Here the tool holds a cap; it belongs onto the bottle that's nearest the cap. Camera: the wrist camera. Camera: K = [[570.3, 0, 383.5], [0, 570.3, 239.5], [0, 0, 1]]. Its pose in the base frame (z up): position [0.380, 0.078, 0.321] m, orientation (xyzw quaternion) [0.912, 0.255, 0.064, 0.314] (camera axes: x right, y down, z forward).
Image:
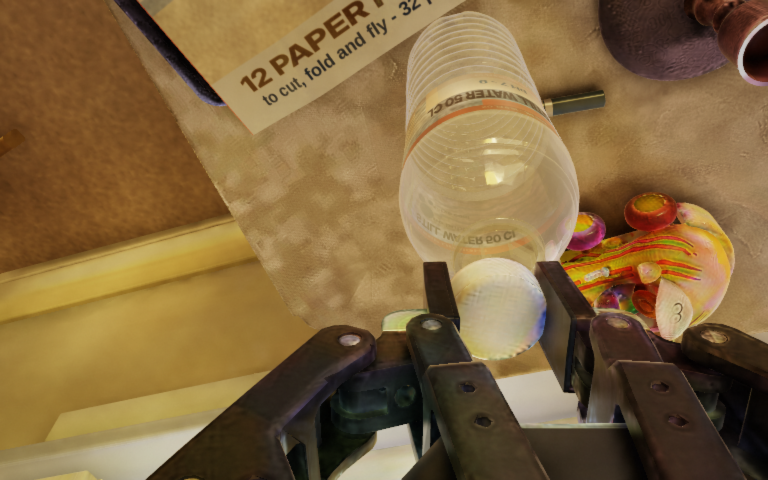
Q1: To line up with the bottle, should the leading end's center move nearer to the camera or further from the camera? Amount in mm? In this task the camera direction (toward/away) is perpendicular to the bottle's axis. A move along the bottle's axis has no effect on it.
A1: 0.2 mm nearer

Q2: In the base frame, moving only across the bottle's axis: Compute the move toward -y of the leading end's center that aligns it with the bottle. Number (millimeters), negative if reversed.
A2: -2.8

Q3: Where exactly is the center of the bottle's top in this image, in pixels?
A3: (502, 284)

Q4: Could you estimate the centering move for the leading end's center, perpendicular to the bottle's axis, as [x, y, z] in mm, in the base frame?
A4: [2.7, 2.8, 0.0]

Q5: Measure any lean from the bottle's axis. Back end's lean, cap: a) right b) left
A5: a

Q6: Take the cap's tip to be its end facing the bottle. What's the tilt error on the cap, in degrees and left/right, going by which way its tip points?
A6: 5° left

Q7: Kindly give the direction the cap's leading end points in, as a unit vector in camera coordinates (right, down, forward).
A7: [0.00, -0.41, 0.91]

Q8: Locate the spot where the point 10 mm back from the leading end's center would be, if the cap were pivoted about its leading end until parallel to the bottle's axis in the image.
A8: (495, 325)

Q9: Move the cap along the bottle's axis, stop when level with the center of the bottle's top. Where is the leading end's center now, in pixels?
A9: (489, 286)

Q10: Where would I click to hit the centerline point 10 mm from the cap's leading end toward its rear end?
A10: (497, 319)

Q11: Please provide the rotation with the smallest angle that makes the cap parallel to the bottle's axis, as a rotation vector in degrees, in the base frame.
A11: [13, 5, 0]

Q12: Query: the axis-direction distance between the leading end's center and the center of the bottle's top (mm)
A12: 6.4

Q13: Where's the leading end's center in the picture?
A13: (491, 301)

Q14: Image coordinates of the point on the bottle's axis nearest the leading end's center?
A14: (504, 299)

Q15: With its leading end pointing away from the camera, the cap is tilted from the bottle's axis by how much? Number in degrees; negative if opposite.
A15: 12

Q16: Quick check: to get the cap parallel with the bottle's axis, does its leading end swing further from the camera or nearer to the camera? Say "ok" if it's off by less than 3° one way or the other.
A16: Nearer

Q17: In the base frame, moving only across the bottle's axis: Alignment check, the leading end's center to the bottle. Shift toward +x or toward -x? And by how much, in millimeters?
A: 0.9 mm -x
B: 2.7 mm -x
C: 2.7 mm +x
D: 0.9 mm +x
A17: C
